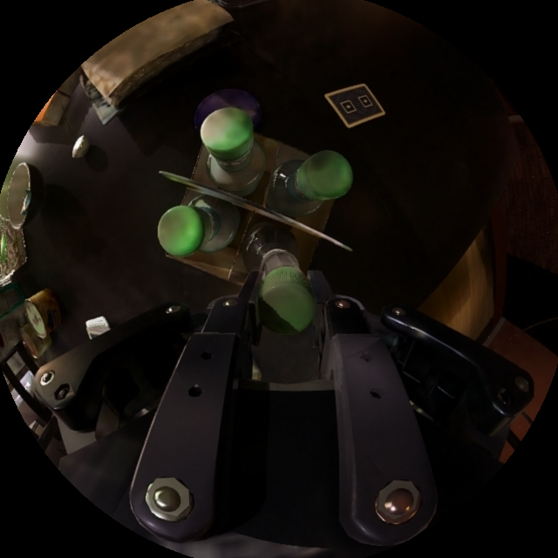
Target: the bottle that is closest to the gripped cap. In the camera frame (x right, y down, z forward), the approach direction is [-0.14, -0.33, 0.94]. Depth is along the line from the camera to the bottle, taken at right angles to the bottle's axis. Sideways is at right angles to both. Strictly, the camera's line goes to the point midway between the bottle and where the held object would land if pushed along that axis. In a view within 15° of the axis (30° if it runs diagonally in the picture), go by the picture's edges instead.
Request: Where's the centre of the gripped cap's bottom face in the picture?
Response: [286, 289]
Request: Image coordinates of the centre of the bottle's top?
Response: [285, 280]
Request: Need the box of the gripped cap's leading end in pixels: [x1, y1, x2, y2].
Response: [262, 266, 310, 311]
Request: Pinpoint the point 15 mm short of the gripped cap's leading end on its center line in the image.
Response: [286, 303]
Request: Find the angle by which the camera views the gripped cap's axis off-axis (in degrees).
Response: 23.2°
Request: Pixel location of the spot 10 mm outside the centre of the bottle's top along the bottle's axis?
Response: [288, 287]
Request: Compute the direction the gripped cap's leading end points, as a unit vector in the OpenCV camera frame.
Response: [0.03, -0.34, 0.94]
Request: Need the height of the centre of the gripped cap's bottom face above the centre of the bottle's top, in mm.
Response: 3 mm
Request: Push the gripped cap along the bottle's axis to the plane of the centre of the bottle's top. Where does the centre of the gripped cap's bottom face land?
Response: [285, 288]
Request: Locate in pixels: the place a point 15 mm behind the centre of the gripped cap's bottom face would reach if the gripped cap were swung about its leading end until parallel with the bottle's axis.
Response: [292, 302]
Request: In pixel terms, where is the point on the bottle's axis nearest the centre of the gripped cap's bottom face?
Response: [286, 282]
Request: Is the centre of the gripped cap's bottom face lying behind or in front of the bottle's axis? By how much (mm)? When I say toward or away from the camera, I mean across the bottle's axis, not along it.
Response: behind, 4 mm
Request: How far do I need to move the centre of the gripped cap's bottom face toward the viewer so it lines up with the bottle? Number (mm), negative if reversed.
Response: 4
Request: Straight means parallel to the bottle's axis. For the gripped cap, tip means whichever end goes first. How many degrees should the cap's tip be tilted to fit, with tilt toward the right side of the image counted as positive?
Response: -9.4°
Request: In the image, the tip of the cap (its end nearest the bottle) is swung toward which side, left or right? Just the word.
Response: right
